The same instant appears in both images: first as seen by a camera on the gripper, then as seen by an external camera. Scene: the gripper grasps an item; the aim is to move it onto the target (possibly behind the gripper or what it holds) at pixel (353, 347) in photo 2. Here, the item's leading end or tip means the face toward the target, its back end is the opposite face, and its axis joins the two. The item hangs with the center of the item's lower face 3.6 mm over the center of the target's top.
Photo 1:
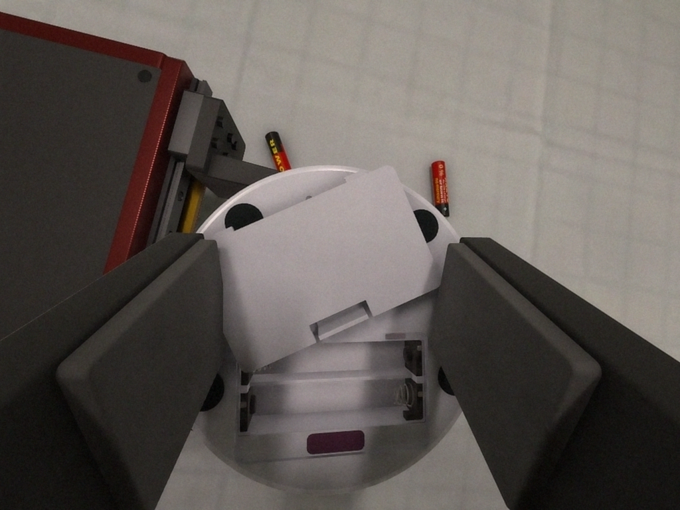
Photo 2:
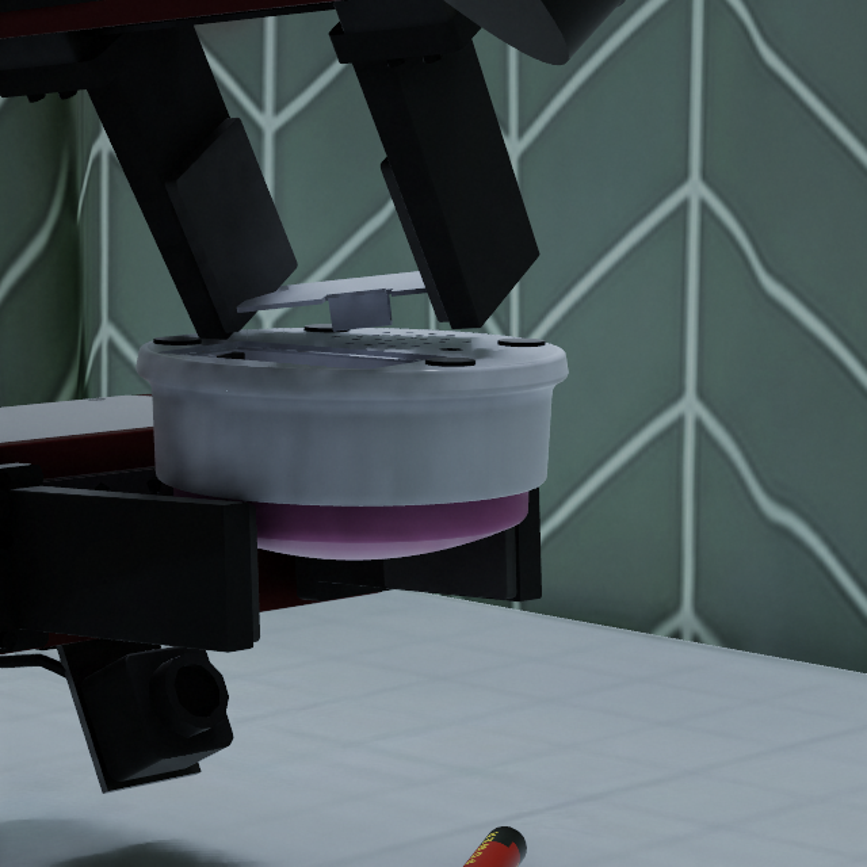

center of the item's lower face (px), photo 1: (338,311)
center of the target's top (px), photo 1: (337,323)
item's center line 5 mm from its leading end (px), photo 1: (339,315)
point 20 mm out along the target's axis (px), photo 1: (352,339)
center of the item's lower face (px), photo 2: (362,328)
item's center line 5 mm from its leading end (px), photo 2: (359,303)
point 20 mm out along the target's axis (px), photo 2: (355,248)
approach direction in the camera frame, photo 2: [-0.02, 0.99, 0.13]
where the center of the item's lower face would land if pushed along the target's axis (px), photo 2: (362,345)
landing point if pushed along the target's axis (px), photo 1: (336,309)
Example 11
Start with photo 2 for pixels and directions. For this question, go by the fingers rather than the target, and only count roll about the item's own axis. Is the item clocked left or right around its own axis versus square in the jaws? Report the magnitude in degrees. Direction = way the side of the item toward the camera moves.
right, 24.6°
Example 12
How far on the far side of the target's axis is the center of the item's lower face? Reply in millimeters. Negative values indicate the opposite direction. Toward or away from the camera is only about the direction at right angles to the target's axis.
3.2
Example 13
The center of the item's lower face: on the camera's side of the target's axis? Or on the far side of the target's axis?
far side
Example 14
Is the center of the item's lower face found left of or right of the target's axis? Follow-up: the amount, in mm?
right, 1.8 mm
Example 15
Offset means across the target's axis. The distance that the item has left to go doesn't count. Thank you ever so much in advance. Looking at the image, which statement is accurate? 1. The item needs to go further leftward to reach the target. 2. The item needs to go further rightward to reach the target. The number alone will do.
1
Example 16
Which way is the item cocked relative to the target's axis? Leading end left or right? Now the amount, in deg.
right, 8.3°
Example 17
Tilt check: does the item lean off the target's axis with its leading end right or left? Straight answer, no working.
right
